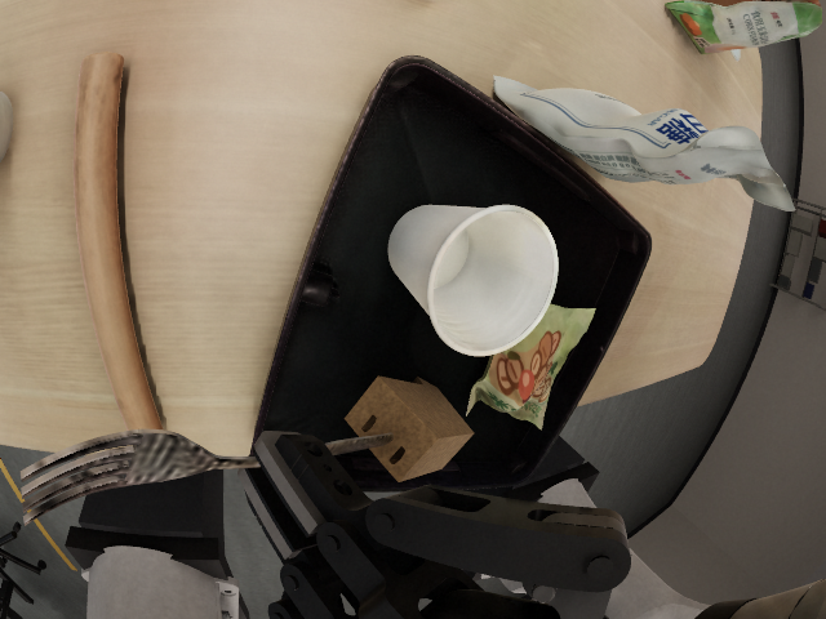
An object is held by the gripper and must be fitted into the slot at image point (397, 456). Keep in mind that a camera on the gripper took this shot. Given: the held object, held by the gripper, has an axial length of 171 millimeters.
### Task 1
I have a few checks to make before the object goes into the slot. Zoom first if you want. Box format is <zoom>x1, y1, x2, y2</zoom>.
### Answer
<zoom>310, 370, 440, 500</zoom>
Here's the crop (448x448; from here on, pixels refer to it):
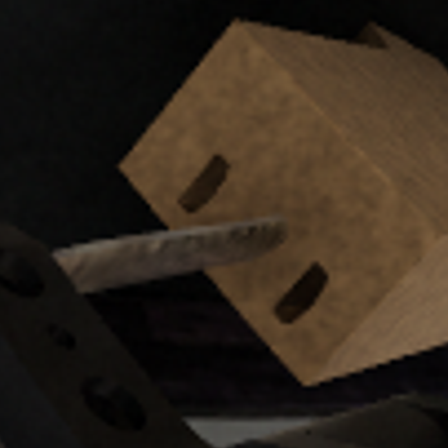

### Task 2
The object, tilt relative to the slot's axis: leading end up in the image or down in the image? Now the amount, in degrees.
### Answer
up, 3°

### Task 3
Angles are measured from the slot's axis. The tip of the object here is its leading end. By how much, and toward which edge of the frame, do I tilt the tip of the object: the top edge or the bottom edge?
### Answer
3° toward the bottom edge

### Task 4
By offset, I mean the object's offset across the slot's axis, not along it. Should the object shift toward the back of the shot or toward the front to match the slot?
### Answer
Toward the front

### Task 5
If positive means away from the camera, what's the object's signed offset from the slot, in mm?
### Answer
+1.8 mm

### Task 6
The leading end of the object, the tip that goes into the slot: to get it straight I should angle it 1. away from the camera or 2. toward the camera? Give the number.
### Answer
2

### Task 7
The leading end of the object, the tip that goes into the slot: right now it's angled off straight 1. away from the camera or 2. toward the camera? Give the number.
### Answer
1
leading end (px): [280, 237]
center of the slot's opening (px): [302, 296]
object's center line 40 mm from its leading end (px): [139, 264]
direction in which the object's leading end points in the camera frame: [0.41, 0.22, 0.88]
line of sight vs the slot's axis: 30°
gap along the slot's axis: 1.1 mm
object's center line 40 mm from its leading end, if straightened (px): [127, 247]
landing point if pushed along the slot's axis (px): [284, 237]
